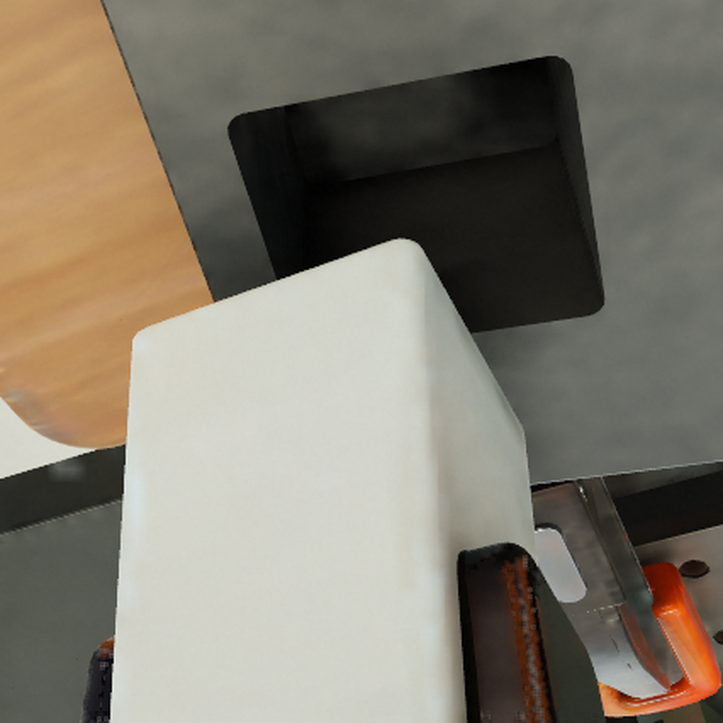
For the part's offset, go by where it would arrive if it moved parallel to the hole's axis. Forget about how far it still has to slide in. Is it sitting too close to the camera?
No
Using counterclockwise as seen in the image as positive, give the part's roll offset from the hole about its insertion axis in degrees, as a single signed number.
12.2
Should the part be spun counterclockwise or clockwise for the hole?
Clockwise
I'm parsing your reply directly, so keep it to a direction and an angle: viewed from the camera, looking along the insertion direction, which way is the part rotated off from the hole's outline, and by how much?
counterclockwise 12.2°
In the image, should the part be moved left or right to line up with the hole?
Right
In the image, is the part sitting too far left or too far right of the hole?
Left
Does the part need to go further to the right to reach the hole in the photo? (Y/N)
Y
